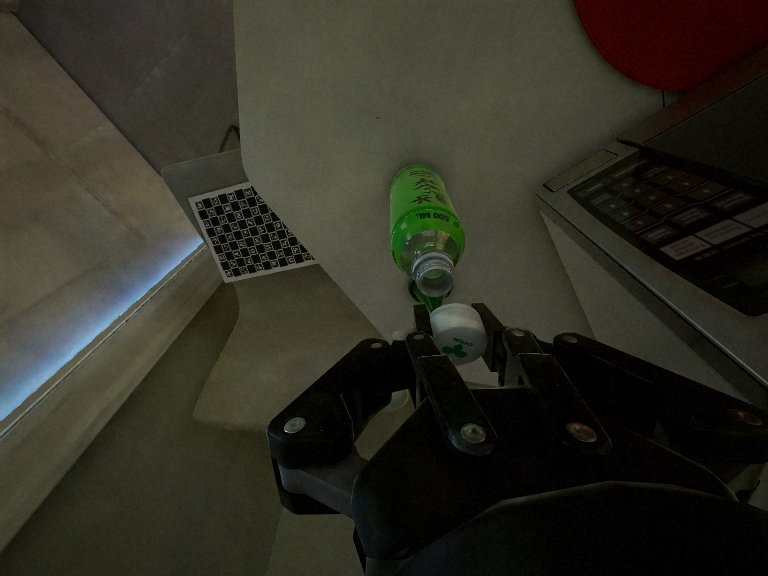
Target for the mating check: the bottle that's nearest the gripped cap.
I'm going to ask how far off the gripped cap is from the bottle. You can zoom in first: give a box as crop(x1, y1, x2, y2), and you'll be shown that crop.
crop(390, 200, 570, 380)
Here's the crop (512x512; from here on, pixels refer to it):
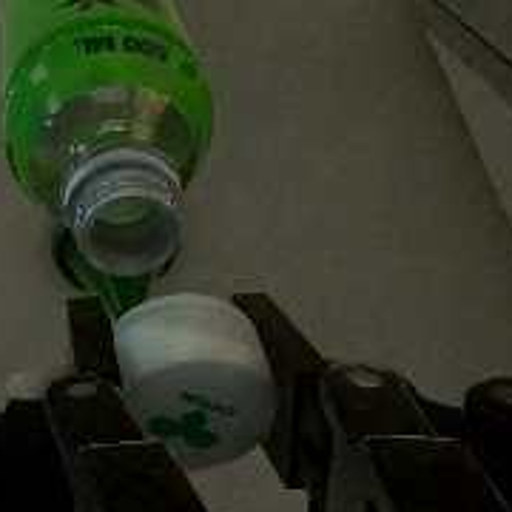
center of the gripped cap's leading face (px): (177, 351)
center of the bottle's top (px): (130, 237)
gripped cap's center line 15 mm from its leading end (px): (191, 410)
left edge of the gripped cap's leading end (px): (99, 366)
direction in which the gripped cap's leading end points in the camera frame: [0.02, -0.59, 0.81]
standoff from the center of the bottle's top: 54 mm
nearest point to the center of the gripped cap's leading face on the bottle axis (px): (163, 395)
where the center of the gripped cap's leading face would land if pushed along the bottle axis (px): (139, 197)
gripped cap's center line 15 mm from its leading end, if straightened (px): (191, 410)

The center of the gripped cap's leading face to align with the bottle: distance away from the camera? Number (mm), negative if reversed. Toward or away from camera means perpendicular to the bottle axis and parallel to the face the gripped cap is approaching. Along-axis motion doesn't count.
11

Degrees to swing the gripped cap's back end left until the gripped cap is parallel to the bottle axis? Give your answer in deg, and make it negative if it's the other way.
0

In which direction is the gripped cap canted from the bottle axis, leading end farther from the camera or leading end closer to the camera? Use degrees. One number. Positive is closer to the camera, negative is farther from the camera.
0

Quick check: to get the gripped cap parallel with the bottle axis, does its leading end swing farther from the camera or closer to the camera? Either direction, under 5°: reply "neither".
neither

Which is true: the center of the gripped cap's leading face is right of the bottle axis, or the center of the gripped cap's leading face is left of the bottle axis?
right
